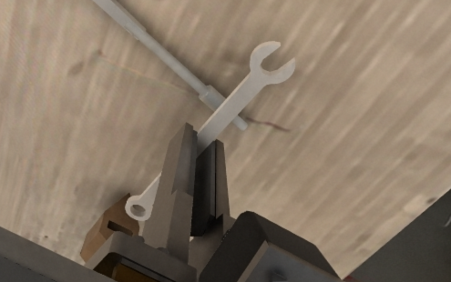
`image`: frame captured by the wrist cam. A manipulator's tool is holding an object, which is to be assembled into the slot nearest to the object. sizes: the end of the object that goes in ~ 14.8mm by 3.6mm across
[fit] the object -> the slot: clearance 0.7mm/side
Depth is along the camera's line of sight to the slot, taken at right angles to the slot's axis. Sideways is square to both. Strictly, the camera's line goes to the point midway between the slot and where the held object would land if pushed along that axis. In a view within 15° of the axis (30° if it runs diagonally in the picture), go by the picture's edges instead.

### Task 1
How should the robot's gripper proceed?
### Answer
Turn the object 7° counterclockwise, as seen from its rear end. Move the object 2.9 mm to the far side. Then slide it straight in.

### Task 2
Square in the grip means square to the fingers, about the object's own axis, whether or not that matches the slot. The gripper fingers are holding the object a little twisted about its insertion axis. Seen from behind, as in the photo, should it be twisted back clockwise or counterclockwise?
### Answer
Counterclockwise
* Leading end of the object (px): [132, 215]
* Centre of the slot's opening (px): [120, 229]
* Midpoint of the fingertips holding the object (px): [195, 143]
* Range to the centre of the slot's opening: 24.1 cm
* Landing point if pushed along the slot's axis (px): [117, 232]
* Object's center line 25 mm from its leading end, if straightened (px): [154, 190]
